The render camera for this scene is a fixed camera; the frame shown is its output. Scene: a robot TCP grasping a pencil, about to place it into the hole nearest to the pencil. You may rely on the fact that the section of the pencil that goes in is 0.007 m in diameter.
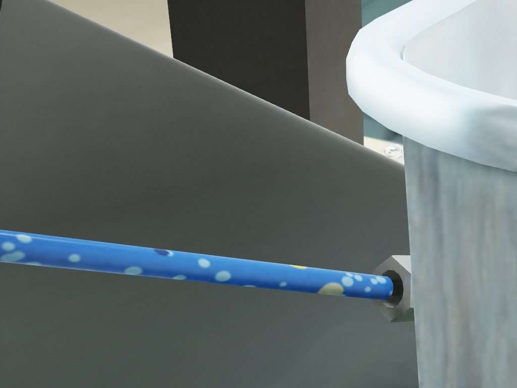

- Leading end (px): (384, 288)
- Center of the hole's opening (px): (390, 288)
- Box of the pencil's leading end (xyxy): [376, 276, 393, 300]
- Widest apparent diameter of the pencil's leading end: 24 px
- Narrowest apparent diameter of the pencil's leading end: 17 px
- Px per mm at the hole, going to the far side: 2.4
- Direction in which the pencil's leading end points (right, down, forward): [0.76, 0.13, 0.64]
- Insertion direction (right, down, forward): [0.81, 0.04, 0.58]
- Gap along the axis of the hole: 2.1 mm
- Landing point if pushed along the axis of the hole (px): (390, 288)
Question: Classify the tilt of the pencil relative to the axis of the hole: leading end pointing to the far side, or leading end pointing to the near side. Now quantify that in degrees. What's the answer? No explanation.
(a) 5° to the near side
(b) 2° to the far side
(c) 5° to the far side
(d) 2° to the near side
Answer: c
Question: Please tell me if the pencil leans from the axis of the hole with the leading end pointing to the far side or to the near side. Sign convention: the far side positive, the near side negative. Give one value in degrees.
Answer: 5
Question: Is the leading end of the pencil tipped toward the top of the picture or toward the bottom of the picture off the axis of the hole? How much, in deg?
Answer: Down, 5°
